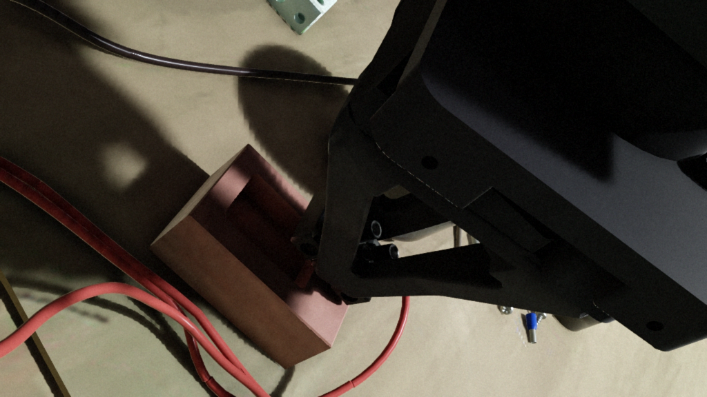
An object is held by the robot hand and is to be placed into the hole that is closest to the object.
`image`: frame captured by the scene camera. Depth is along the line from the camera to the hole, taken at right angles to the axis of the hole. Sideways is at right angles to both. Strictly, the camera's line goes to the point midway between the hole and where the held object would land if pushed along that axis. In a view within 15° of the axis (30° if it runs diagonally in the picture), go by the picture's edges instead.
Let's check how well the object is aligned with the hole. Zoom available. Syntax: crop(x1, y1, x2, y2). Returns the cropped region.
crop(130, 97, 430, 397)
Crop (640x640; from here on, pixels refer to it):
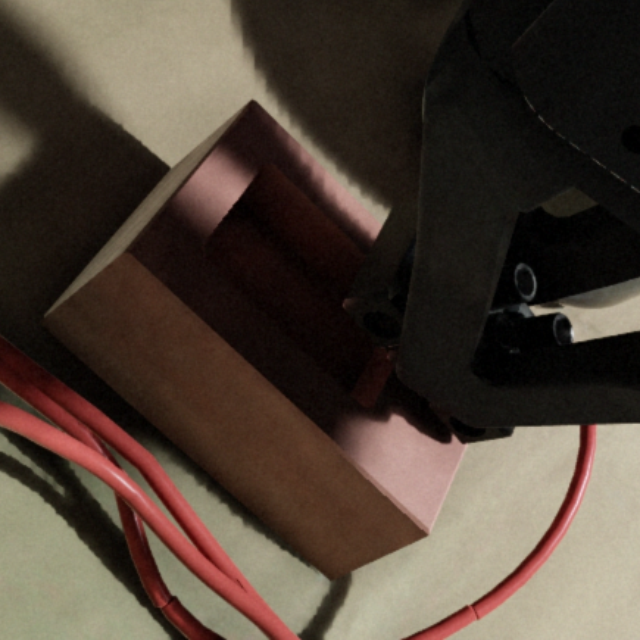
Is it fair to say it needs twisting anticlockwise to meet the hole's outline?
No
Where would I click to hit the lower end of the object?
(424, 326)
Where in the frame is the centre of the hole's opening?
(317, 283)
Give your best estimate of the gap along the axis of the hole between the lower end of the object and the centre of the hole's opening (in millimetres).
6 mm
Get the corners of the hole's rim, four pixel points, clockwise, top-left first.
(268, 159), (423, 310), (369, 413), (197, 251)
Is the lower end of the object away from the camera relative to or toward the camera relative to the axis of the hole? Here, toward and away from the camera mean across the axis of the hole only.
away
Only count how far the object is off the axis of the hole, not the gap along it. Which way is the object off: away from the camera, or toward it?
away
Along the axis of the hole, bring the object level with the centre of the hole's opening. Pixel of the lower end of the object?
(399, 342)
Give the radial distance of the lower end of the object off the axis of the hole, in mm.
16 mm
